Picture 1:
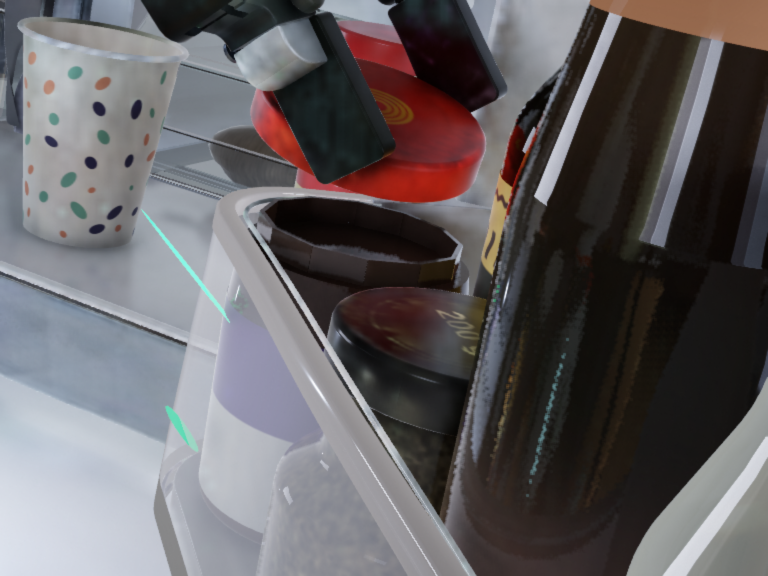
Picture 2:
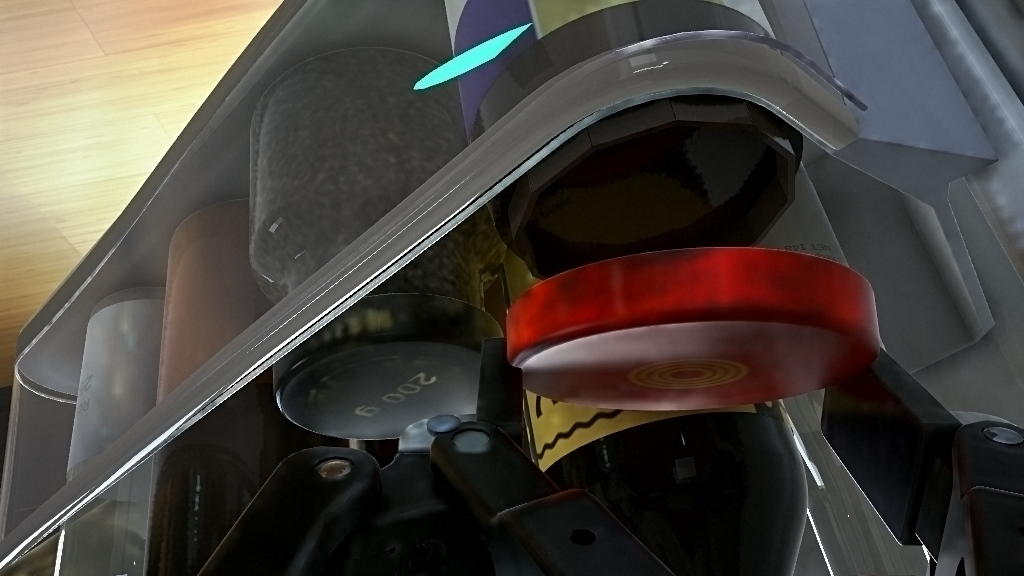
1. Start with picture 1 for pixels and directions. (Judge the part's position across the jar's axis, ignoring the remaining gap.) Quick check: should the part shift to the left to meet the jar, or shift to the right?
It should shift to the right.
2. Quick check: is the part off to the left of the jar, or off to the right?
It's off to the left.
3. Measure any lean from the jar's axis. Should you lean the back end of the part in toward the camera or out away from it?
away
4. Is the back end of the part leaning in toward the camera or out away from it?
toward
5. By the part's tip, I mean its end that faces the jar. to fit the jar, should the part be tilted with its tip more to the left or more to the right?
right
